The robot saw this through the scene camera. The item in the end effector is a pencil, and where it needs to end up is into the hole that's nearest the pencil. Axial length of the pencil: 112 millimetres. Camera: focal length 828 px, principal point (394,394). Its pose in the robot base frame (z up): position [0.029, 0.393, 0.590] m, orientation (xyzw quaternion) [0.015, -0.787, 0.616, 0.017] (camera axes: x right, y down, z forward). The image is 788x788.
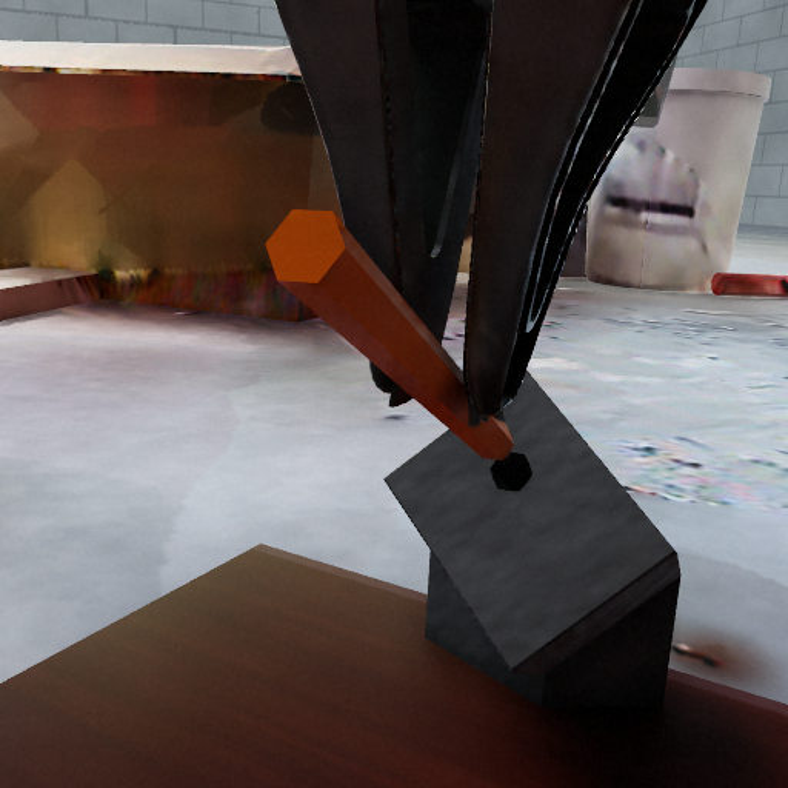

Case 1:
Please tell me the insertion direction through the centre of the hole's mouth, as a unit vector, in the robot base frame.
[-0.35, -0.79, -0.50]
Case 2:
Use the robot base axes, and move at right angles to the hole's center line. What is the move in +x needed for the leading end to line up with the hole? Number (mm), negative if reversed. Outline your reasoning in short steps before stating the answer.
Move right ≈ -2.6 mm, along [-0.94, 0.27, 0.22]
Move down in the image ≈ -0.5 mm, along [-0.04, 0.54, -0.84]
x: -2.6 × -0.94 + -0.5 × -0.04 = 2.5 mm
Answer: 2.5
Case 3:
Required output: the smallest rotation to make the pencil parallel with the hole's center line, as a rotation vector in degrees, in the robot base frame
[4, 0, -3]
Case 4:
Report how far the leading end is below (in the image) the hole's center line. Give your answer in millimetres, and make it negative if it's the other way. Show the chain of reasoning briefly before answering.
Leading end at (509,456), hole at (511,471)
Gap along the axis ≈ 15.1 mm
Pushed straight in, it lands at (522,472)
Its miss has a component of 2.0 px down in the image
Scale that way ≈ 4.24 px/mm
Offset = 2.0 / 4.24 = 0.5 mm
Answer: 0.5
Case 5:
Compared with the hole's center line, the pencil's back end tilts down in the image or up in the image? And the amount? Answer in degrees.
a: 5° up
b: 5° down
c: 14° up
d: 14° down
b
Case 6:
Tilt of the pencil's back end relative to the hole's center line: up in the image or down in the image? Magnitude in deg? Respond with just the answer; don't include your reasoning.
5° down
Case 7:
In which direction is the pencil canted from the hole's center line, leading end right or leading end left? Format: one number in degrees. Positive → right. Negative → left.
-2
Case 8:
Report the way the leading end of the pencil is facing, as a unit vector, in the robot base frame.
[-0.31, -0.84, -0.44]
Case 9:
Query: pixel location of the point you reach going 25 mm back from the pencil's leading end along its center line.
(487,434)
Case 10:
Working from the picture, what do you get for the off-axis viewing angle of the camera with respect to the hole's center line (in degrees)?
17
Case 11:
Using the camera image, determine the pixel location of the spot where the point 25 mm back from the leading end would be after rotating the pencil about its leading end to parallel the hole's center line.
(481,424)
